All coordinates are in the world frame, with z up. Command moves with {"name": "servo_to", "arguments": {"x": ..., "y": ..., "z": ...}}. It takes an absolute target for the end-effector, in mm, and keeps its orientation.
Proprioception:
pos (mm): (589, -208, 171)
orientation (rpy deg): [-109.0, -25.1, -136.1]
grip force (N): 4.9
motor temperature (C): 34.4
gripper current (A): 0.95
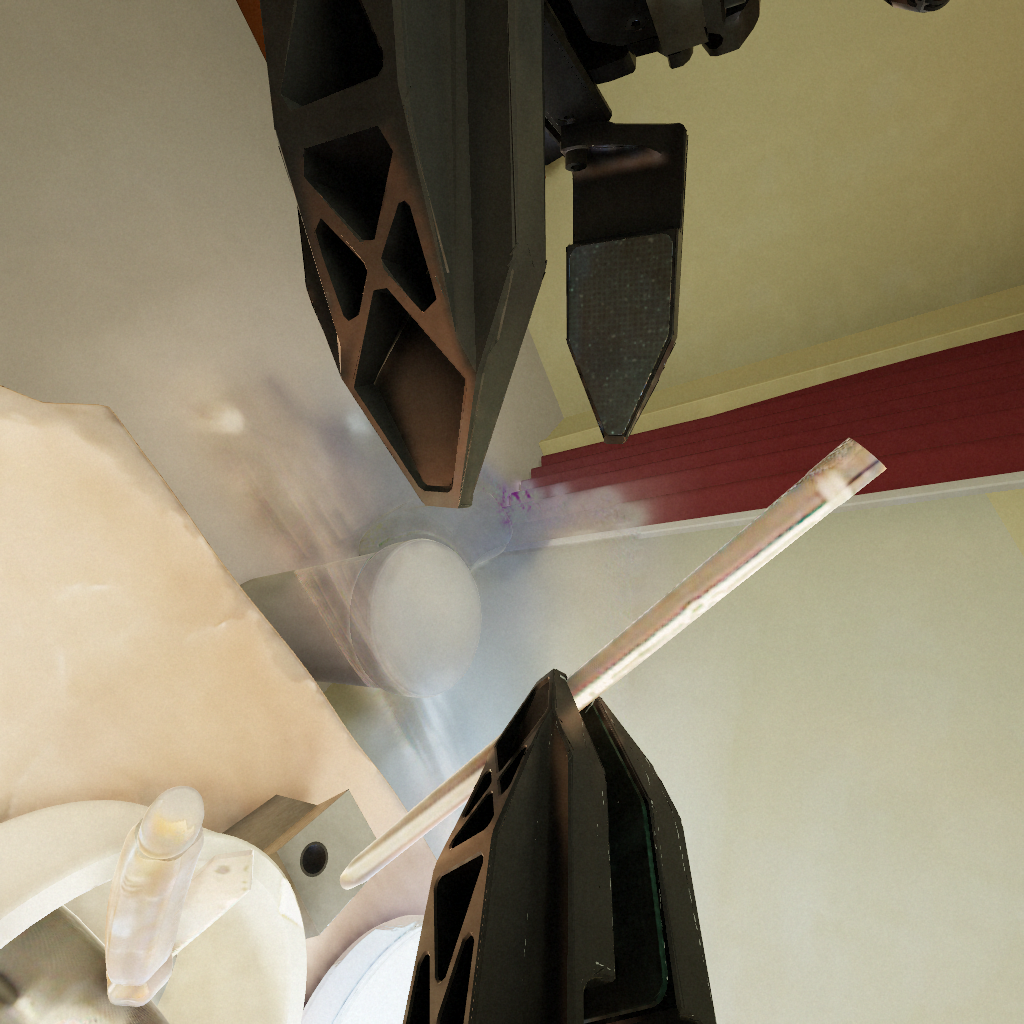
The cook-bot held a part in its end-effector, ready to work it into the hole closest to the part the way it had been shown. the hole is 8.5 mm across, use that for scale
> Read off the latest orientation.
[-109.0, -25.1, -136.1]
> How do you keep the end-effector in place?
{"name": "servo_to", "arguments": {"x": 589, "y": -208, "z": 171}}
